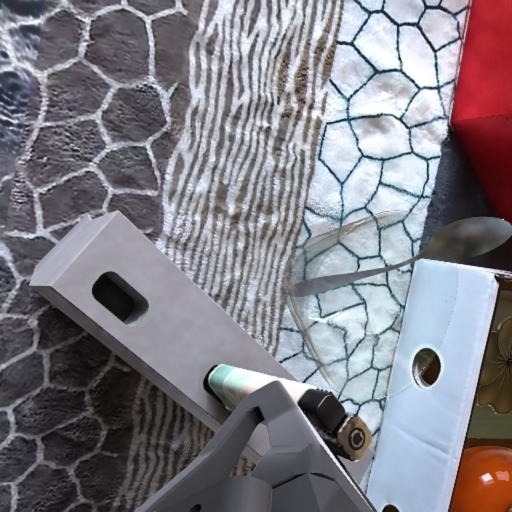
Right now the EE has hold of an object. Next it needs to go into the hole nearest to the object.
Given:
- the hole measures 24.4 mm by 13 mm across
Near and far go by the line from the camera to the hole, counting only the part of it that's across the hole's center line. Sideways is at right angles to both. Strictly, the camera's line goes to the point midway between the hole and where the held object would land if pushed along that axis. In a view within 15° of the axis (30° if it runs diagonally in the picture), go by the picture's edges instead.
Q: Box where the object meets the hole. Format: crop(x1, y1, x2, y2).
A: crop(170, 270, 380, 480)
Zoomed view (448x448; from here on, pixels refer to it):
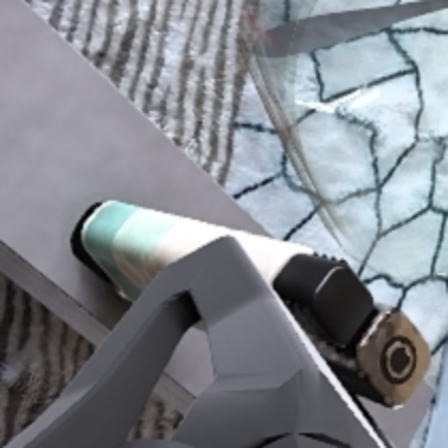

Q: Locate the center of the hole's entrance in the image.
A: (119, 252)

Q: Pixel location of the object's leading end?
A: (125, 252)

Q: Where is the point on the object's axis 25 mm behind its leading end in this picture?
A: (185, 272)

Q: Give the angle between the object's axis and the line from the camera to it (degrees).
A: 28

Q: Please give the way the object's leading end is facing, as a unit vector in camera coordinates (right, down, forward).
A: [-0.49, 0.09, 0.87]

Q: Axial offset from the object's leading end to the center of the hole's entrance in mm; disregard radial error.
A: 1.8 mm

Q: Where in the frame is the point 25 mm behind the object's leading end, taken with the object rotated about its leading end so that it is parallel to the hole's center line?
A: (195, 276)

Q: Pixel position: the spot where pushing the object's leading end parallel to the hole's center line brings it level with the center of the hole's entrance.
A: (121, 251)

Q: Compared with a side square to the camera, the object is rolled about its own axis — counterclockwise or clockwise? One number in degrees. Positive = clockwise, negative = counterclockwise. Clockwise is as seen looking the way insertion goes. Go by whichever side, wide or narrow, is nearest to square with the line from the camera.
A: +27

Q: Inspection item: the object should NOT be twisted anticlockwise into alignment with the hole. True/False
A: False

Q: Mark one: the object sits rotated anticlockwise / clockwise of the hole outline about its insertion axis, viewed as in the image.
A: clockwise

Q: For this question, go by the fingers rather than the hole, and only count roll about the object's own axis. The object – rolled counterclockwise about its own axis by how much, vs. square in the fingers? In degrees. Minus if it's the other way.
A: +2

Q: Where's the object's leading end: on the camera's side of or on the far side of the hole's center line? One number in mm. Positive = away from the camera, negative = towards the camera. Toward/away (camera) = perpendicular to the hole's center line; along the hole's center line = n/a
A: +0.4

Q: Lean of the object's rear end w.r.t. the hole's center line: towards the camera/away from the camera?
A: Towards
